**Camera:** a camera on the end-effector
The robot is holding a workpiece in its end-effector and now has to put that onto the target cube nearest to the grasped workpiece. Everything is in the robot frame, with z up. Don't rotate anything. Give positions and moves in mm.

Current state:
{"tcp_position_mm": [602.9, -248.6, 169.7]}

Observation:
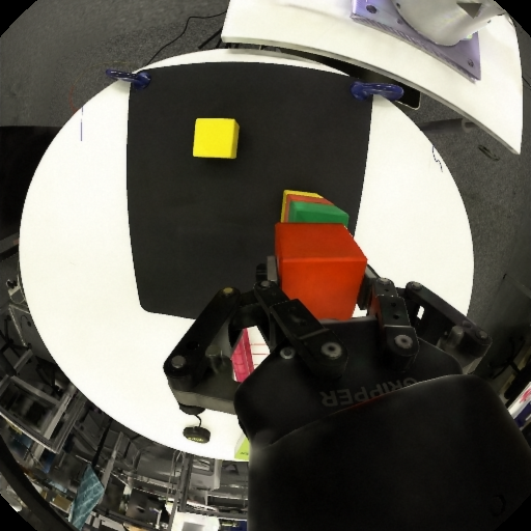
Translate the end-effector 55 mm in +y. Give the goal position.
[602.9, -193.6, 169.7]
